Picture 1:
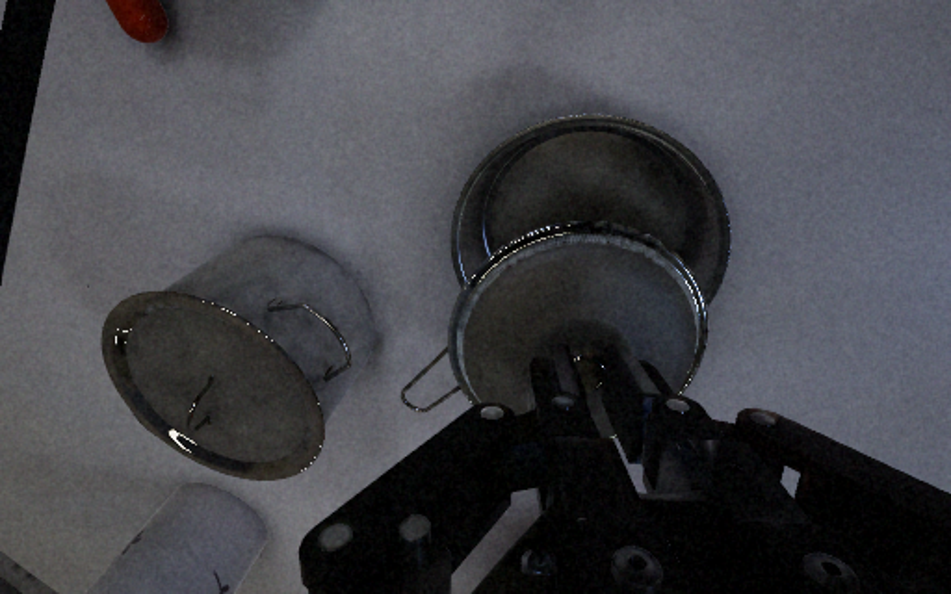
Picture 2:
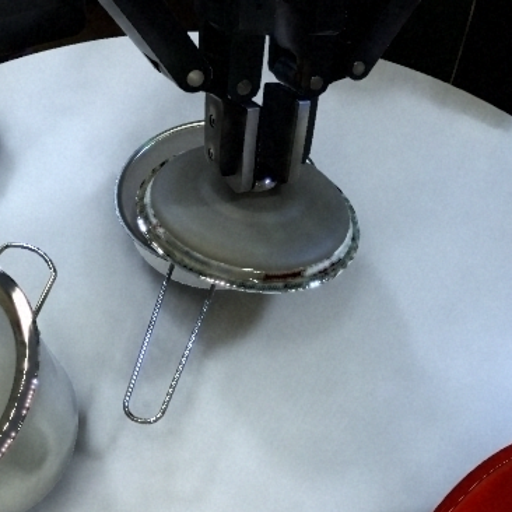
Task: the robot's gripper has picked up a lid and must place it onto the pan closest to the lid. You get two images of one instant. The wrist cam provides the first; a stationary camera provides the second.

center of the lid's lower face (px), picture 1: (575, 344)
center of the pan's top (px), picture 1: (580, 256)
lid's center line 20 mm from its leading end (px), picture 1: (585, 375)
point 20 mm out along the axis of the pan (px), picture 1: (578, 282)
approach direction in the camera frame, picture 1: [0.22, -0.50, 0.84]
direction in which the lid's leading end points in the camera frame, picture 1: [0.02, -0.43, 0.90]
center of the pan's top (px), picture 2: (217, 184)
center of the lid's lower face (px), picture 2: (250, 208)
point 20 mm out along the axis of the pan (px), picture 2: (215, 154)
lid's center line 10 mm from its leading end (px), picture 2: (253, 189)
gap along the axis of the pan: 13.2 mm
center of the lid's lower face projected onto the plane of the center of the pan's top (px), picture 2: (249, 227)
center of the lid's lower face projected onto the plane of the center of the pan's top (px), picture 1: (577, 325)
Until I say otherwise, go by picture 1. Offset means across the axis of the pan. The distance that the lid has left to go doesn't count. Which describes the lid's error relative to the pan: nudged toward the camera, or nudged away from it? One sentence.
It's nudged away from the camera.
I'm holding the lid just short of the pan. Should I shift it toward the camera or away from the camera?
I should shift it toward the camera.
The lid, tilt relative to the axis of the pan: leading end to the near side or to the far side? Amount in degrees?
far side, 5 degrees
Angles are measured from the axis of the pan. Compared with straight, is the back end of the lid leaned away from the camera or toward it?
Toward the camera
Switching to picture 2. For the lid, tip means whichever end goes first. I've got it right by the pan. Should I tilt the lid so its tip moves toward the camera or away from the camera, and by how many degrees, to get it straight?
Tip away from the camera, 10°
